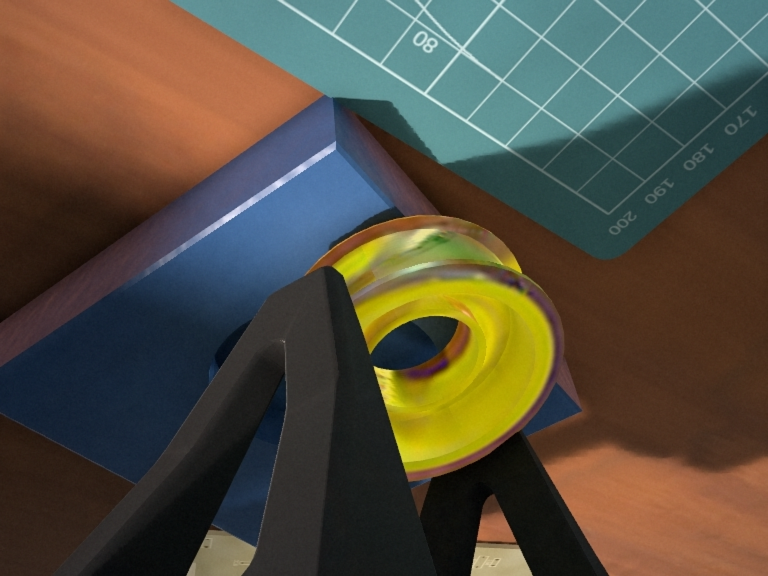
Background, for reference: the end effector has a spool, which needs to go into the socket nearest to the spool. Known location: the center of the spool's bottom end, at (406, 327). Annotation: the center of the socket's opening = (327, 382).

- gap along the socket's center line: 7.9 mm
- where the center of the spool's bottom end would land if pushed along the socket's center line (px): (402, 298)
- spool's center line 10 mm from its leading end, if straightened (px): (412, 367)
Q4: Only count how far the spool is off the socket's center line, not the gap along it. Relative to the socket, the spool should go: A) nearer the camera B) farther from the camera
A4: B
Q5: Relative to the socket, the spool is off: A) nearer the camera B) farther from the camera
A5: A
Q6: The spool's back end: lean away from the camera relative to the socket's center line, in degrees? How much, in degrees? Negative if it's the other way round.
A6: -7
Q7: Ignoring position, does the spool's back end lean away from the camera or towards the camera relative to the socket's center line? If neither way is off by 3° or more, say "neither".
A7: towards
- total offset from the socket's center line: 29.4 mm
